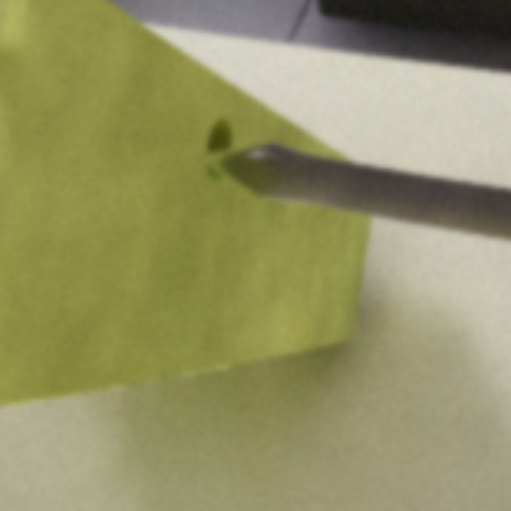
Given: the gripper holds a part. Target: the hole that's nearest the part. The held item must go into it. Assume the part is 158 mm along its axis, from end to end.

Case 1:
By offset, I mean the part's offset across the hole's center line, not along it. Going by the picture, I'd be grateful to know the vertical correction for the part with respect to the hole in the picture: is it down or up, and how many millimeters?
Up, 1 mm
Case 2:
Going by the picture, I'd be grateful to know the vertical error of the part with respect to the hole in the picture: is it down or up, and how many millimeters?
Down, 1 mm
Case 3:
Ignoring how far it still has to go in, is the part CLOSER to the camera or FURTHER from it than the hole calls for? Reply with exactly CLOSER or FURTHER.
CLOSER
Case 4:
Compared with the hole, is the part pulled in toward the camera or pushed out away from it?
Pulled in
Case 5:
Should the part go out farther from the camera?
Yes
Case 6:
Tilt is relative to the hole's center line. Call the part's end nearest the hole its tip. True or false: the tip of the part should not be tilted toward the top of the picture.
True
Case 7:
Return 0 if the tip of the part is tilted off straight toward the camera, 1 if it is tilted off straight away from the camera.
1
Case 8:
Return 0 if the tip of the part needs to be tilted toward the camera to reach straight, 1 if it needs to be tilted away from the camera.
0
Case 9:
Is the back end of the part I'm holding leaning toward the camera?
Yes.
